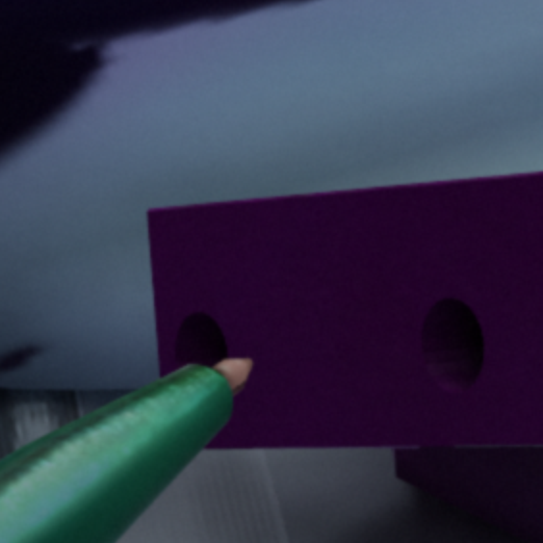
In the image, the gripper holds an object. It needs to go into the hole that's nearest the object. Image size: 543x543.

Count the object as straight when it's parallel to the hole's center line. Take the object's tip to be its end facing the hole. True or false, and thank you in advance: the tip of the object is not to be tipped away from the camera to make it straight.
True
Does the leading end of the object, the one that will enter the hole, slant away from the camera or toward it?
away
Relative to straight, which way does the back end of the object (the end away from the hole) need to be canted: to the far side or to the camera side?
Far side
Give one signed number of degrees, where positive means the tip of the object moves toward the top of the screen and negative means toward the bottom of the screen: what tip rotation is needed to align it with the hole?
-20.6
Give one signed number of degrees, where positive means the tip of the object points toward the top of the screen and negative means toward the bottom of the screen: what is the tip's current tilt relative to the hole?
20.6
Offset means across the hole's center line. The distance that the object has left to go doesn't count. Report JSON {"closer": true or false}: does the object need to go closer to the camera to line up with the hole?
{"closer": false}
